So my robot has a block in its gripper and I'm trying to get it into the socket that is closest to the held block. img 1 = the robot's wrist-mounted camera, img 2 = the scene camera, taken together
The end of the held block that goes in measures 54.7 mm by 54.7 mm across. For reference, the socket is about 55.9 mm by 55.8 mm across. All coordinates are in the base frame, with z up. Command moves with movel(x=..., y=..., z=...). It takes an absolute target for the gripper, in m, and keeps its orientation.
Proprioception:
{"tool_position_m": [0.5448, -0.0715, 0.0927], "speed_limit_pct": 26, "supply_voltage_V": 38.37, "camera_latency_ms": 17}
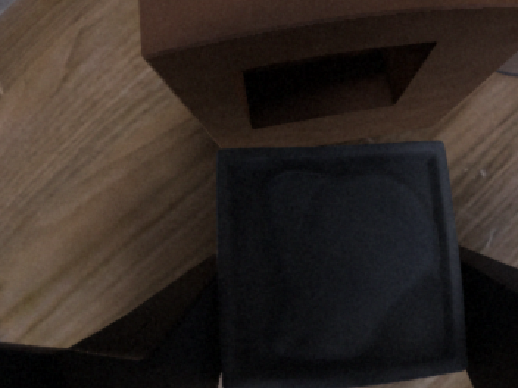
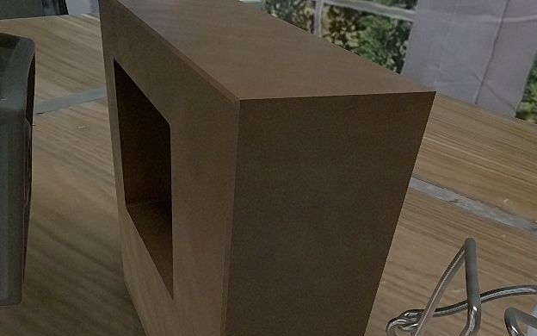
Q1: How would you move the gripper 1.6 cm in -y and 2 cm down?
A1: movel(x=0.5448, y=-0.0875, z=0.0727)
